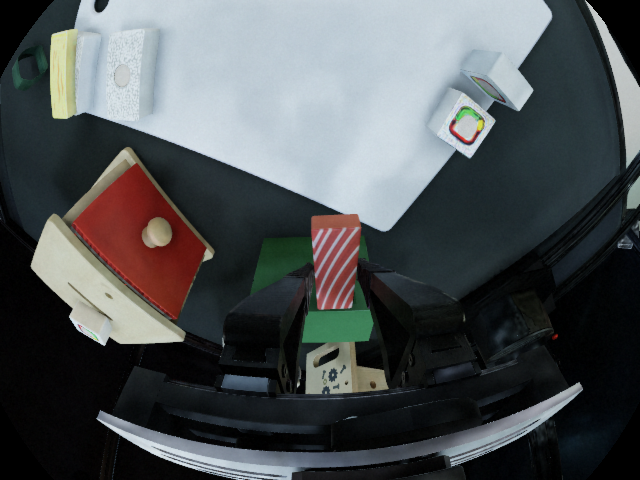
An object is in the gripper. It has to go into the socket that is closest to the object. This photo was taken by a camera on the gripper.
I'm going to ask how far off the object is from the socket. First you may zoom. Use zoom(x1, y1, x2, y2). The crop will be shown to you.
zoom(210, 160, 400, 350)
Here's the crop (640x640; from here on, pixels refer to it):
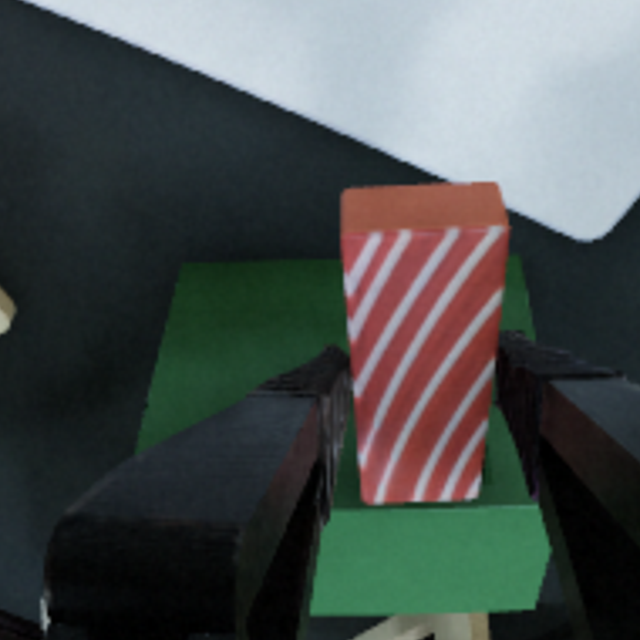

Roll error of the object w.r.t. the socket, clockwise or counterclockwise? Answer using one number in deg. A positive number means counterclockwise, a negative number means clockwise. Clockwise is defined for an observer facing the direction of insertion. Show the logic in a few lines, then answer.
Across its leading end, its midline runs from (361, 483) to (476, 478)
Matched to the socket, that would run from (361, 481) to (476, 479)
So it's rolled about 2° counterclockwise
Answer: 2

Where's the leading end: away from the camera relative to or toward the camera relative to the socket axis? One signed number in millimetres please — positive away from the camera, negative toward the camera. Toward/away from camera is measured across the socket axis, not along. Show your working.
Leading end at (419, 481), socket at (431, 461)
Gap along the axis ≈ 11.0 mm
Pushed straight in, it lands at (418, 508)
Its miss has a component of 46.9 px toward the camera
Scale that way ≈ 3.64 px/mm
Offset = 46.9 / 3.64 = 12.9 mm
Answer: -12.9

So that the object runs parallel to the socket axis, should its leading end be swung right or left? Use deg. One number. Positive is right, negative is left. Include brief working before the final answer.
Leading end at (419, 481)
50 mm back along its center line: (421, 321)
If it were straight, that would be at (419, 314)
The difference has a component of 2.1 px right
At about 6.0 px/mm, that's 2.1 / 6.0 = 0.4 mm
Its tail end leans asin(0.4 / 50) = 0° that way
Answer: 0

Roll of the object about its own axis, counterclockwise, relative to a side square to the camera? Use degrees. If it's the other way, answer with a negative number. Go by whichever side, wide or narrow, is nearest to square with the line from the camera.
4

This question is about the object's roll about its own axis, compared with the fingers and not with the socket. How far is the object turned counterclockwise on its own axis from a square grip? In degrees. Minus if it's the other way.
1

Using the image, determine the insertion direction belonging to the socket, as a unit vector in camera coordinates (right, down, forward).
[0.04, 0.75, 0.67]

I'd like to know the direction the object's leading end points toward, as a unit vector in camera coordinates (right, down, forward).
[0.04, 0.72, 0.69]
